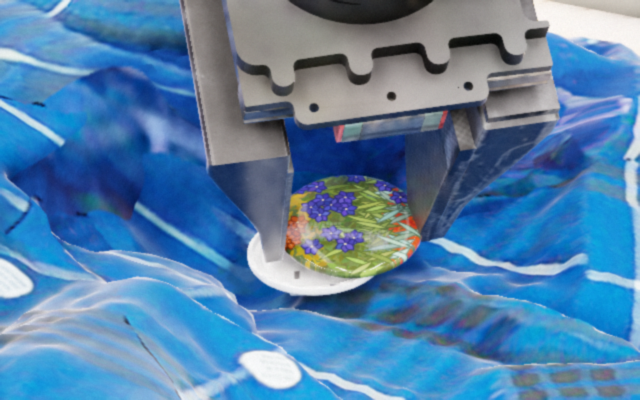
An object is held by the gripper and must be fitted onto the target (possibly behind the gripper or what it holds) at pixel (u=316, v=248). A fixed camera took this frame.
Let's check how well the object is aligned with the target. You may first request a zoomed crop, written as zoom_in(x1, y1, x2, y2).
zoom_in(180, 40, 540, 400)
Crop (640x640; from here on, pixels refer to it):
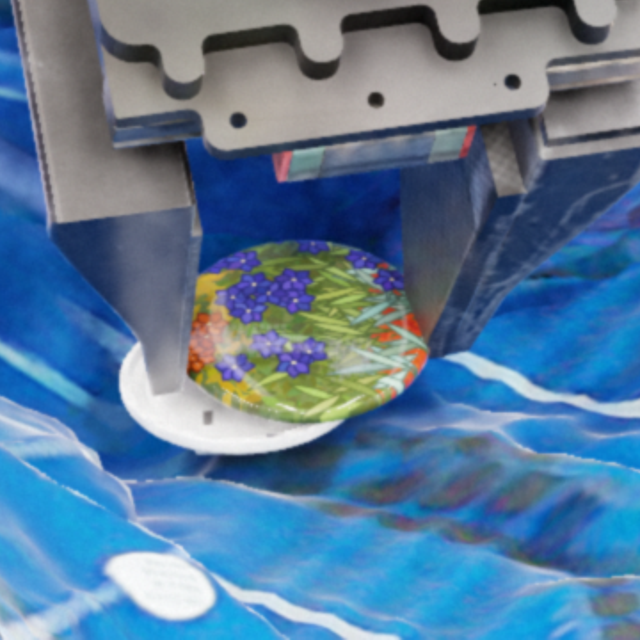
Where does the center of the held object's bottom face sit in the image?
[302, 335]
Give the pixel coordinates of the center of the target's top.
[242, 370]
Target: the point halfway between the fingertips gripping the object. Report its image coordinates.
[293, 296]
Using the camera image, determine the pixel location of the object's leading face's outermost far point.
[298, 249]
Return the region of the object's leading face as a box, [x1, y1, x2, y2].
[173, 249, 431, 426]
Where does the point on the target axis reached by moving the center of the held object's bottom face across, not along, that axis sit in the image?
[241, 344]
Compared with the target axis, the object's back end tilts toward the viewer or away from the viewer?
toward
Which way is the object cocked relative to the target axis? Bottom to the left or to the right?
left
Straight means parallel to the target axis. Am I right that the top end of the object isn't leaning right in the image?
No
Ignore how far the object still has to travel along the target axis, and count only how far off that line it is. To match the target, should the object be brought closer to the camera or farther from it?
Closer
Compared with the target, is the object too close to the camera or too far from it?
Too far
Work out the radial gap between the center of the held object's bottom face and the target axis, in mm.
10
